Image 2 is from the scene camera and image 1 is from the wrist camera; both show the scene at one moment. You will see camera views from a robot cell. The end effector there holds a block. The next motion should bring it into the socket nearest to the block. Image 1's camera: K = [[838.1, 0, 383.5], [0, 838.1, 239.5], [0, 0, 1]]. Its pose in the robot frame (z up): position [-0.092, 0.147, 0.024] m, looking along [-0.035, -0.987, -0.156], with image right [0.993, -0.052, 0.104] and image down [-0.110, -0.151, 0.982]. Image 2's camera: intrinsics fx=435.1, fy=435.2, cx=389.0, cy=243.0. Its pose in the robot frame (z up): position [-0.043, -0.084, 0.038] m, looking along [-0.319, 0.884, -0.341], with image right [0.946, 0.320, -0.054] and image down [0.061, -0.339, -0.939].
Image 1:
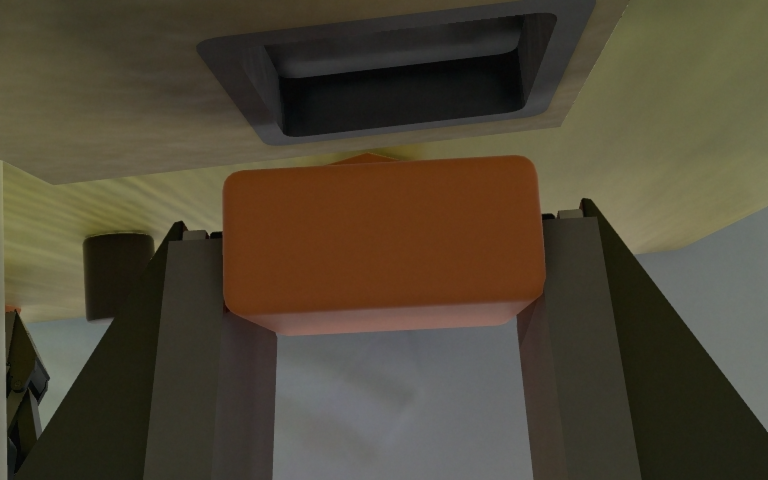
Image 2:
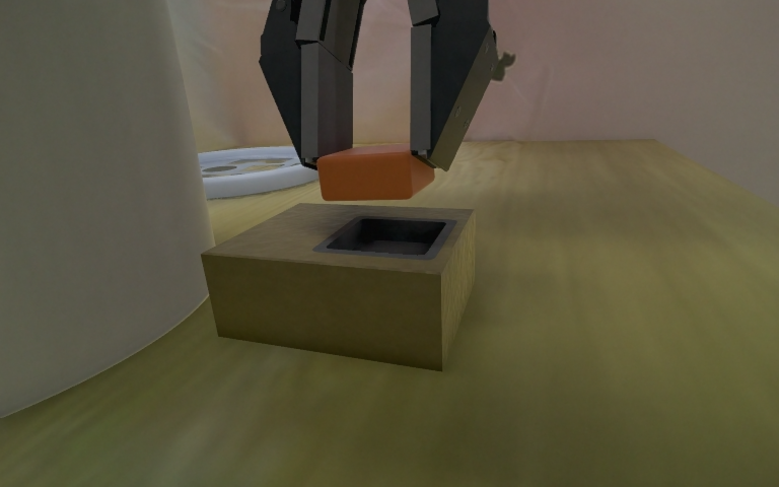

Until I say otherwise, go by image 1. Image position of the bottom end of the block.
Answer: x=383, y=194

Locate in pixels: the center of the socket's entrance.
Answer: x=400, y=85

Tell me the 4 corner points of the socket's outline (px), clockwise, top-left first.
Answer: x=231, y=49, x=560, y=9, x=523, y=111, x=286, y=138

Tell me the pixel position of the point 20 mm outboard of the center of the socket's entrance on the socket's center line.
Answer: x=418, y=247

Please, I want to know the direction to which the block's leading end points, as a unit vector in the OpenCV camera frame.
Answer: [-0.05, -0.98, 0.18]

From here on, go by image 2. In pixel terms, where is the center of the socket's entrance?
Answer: x=389, y=234

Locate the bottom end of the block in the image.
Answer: x=381, y=191

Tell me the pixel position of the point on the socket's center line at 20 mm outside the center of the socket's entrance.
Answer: x=386, y=176

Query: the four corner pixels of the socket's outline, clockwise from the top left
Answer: x=323, y=248, x=362, y=218, x=447, y=222, x=424, y=255

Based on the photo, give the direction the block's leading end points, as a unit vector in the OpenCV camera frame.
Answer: [0.10, 0.95, 0.30]

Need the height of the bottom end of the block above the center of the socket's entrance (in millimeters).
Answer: 14.0

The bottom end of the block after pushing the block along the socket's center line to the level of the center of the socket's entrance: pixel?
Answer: x=384, y=230

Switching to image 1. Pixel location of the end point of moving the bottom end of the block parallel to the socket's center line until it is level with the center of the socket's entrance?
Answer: x=371, y=77

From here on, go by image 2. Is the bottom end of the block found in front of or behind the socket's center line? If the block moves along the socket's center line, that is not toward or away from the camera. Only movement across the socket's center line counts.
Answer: behind

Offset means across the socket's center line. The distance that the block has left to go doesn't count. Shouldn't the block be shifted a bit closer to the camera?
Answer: Yes

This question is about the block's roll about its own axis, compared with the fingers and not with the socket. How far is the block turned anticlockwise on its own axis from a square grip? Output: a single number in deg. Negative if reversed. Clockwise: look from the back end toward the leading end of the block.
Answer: -1

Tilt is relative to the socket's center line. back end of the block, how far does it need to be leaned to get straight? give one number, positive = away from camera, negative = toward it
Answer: -3°

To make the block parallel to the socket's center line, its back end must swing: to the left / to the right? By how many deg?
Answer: 2 degrees right

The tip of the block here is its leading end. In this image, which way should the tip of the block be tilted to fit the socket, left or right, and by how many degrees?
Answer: Left, 2 degrees

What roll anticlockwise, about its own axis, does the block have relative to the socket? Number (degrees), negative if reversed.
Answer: -1

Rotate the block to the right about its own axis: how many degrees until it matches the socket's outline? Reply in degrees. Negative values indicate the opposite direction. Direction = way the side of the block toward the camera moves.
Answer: +1
